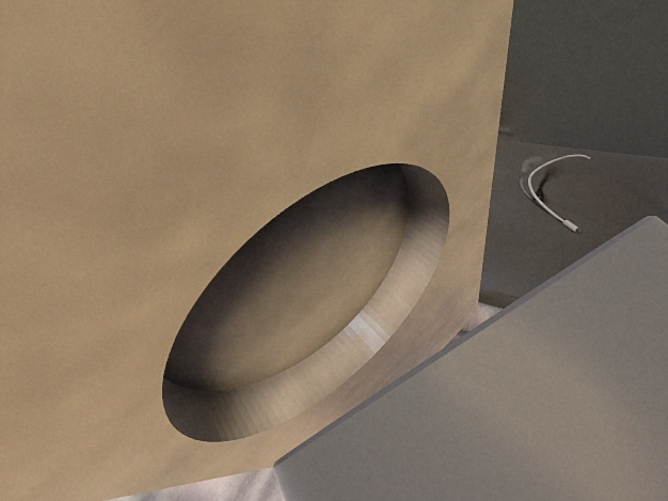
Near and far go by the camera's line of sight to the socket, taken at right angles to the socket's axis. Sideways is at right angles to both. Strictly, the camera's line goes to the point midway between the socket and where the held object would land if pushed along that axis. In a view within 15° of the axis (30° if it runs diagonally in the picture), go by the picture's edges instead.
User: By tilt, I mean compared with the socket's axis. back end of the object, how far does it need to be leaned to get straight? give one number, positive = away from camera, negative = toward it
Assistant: -9°

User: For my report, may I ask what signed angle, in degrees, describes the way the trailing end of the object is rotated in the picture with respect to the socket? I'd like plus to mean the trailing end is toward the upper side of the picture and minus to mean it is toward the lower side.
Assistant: -13°

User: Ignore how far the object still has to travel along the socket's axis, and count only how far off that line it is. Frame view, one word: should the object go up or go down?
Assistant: down

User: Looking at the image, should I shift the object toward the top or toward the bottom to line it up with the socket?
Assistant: Shift it toward the bottom of the image.
